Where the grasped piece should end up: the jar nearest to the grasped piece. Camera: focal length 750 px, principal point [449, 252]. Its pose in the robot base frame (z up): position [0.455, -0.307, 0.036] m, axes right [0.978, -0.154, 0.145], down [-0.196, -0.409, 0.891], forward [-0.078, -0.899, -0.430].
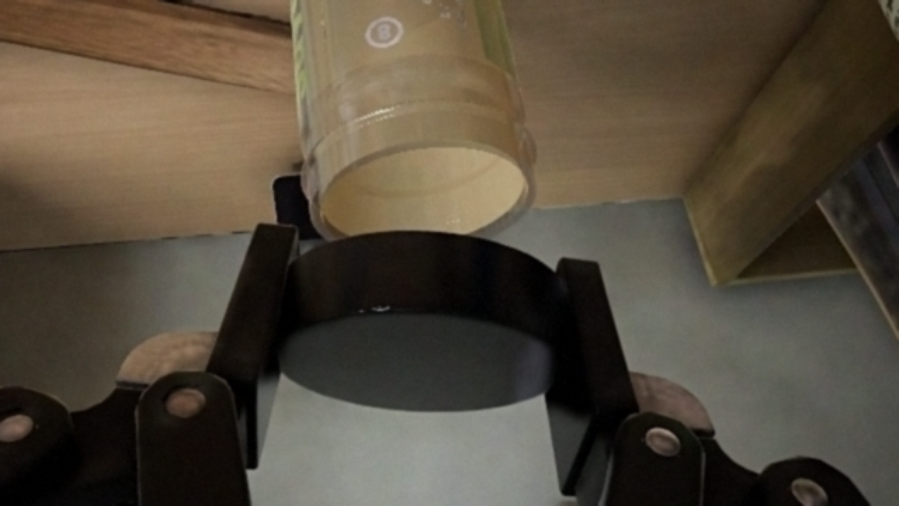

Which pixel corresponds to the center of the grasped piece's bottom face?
[424, 300]
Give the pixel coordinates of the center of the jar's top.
[425, 206]
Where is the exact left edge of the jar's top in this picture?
[310, 223]
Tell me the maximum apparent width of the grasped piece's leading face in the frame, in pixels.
289
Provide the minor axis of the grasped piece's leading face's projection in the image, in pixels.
121
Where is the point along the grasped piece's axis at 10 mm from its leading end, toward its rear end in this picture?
[421, 354]
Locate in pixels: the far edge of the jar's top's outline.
[431, 256]
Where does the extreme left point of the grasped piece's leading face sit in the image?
[283, 299]
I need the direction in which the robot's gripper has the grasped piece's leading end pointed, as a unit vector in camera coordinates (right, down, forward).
[0.03, -0.88, 0.47]
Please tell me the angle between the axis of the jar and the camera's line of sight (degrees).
61
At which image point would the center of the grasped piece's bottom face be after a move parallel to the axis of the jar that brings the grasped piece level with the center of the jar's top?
[408, 190]
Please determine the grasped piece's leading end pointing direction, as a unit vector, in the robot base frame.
[0.17, -0.07, -0.98]
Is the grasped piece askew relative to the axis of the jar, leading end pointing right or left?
Right
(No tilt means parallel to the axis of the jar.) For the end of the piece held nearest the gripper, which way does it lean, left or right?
left
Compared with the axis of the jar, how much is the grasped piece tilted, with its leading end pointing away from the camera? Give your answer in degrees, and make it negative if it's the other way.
3
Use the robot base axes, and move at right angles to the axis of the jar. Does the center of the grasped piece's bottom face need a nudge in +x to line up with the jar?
Yes
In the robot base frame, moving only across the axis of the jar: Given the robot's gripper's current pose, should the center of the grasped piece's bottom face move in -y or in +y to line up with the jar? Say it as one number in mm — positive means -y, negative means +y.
7.4
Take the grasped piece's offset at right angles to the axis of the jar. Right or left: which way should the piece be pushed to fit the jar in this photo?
It should be pushed to the right.
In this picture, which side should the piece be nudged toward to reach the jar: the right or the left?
It should be nudged toward the right.
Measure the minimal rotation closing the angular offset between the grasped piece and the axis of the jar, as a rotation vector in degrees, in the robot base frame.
[4, 10, 0]
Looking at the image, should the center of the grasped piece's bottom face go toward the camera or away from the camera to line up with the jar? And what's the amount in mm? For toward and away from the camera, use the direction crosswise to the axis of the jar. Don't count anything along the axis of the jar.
7.1 mm away
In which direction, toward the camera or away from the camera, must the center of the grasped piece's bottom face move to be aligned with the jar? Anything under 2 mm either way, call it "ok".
Away
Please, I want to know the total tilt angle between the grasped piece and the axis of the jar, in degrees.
10
